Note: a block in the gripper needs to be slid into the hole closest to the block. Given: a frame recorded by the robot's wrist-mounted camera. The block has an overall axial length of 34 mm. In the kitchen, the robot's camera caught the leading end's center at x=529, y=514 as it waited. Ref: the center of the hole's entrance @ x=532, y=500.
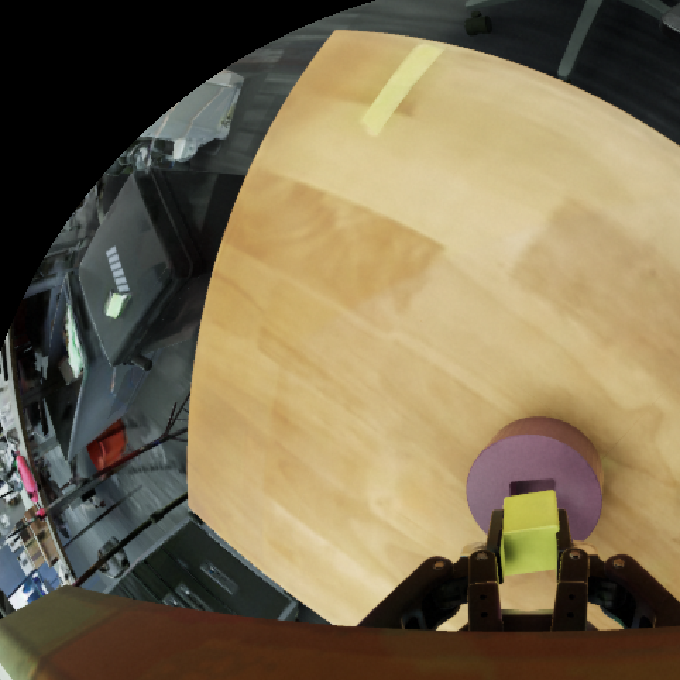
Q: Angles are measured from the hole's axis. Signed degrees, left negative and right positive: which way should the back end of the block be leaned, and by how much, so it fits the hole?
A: -11°
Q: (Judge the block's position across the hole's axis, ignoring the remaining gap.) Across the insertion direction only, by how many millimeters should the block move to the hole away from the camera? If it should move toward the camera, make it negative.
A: +12 mm
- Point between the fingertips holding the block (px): x=529, y=523
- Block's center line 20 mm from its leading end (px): x=529, y=534
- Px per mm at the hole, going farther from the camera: 1.3
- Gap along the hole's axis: 35 mm
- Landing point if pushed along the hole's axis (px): x=539, y=486
